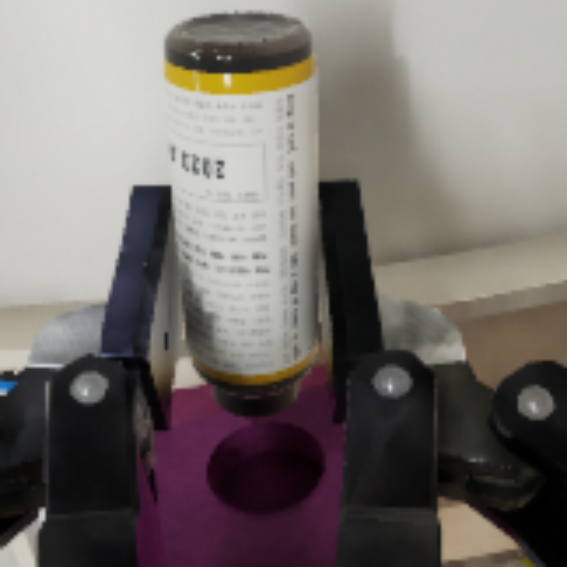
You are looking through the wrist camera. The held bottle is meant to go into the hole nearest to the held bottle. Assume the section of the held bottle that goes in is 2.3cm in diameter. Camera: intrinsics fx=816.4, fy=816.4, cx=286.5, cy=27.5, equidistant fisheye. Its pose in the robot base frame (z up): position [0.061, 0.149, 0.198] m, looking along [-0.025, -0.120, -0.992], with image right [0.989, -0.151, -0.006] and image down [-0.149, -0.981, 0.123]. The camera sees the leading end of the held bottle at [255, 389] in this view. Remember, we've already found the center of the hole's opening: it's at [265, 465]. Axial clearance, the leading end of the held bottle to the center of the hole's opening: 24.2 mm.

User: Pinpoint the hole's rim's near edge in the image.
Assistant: [277, 511]
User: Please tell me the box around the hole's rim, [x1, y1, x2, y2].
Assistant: [206, 421, 325, 513]
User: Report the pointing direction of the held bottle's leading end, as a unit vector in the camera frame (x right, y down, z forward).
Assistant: [0.02, 0.97, 0.25]
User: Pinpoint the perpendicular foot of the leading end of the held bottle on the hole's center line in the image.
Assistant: [243, 391]
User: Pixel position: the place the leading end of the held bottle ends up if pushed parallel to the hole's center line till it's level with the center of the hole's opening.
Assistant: [275, 464]
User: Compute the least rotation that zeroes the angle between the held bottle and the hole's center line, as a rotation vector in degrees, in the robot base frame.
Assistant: [8, -2, 7]
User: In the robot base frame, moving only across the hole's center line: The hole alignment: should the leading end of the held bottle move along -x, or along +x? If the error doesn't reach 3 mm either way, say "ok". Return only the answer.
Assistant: ok
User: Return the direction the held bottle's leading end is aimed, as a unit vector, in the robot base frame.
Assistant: [-0.13, -0.98, -0.13]
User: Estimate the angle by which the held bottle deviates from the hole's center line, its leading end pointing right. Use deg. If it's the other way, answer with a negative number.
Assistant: -9
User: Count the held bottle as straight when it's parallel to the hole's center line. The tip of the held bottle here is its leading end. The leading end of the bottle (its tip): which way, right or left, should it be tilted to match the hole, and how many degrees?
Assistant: Right, 9°
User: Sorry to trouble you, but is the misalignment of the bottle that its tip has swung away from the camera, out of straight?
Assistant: No
